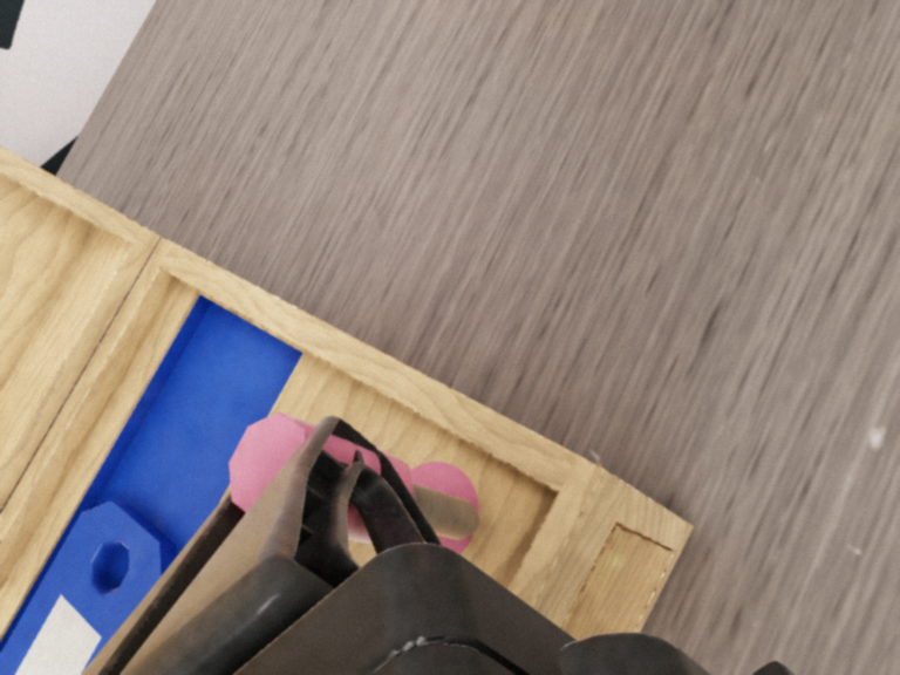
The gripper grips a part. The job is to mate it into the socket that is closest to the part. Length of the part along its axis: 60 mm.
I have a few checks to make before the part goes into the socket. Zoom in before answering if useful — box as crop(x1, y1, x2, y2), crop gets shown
crop(370, 420, 570, 620)
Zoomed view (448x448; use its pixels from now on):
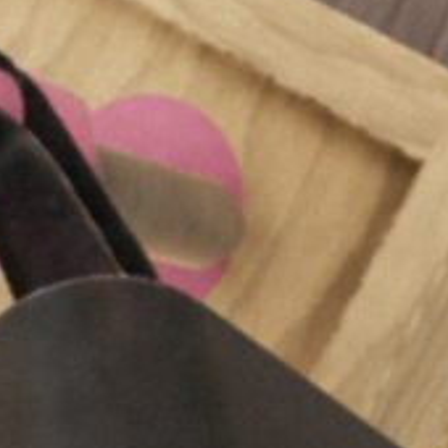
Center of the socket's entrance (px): (137, 210)
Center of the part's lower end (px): (222, 229)
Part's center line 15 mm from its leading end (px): (133, 204)
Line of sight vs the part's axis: 31 deg
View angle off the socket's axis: 30 deg
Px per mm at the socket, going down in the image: 10.8
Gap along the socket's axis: 0.14 cm
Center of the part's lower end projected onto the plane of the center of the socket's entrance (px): (228, 231)
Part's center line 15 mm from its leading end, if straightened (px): (144, 204)
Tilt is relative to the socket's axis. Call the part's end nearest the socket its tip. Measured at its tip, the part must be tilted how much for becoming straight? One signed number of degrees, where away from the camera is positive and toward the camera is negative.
+4°
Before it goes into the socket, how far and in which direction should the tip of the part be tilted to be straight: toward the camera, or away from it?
4° away from the camera
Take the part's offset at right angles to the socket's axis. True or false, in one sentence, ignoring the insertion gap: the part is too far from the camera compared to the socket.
False, it is not too far from the camera.
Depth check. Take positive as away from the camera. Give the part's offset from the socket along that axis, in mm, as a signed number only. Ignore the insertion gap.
-9.8
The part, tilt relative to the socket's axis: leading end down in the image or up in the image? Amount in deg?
Up, 1 deg
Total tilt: 4 deg
